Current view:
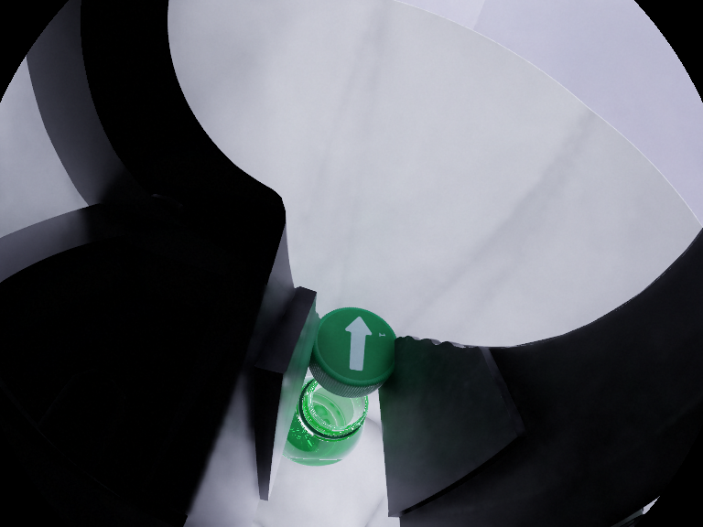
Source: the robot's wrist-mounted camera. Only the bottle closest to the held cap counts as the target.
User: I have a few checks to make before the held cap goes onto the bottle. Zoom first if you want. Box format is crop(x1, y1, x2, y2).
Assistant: crop(250, 300, 450, 500)
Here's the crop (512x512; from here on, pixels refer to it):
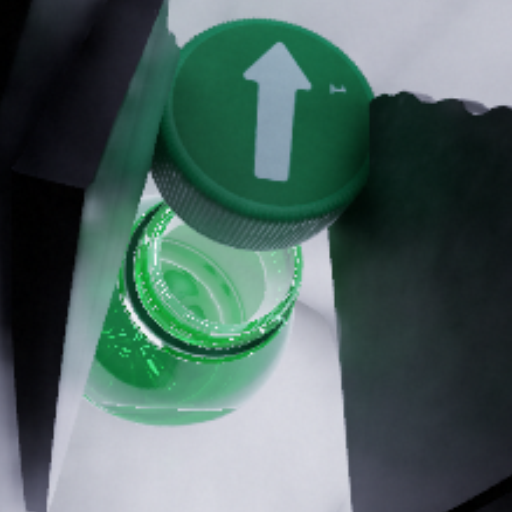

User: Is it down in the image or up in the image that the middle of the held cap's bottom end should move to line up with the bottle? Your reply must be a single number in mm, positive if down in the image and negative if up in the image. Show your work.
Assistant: Leading end at (253, 150), bottle at (228, 257)
Gap along the axis ≈ 18.8 mm
Pushed straight on, it lands at (224, 190)
Its miss has a component of 67.3 px up in the image
Scale that way ≈ 5.86 px/mm
Offset = 67.3 / 5.86 = 11.5 mm
Answer: 11.5

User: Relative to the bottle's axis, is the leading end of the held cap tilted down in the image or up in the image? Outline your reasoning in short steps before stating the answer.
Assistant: Leading end at (253, 150)
10 mm back along its center line: (270, 118)
If it were straight, that would be at (272, 122)
The difference has a component of 4.4 px up in the image
At about 7.1 px/mm, that's 4.4 / 7.1 = 0.6 mm
Its back end leans asin(0.6 / 10) = 3° that way, so its leading end points down in the image
Answer: Down

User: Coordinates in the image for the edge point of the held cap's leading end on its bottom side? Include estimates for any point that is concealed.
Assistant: (254, 252)

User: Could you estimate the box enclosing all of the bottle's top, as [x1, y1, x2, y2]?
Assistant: [150, 185, 304, 333]

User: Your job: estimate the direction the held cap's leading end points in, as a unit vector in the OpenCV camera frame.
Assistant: [-0.23, 0.70, 0.68]

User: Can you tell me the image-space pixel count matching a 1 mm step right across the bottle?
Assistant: 6.3
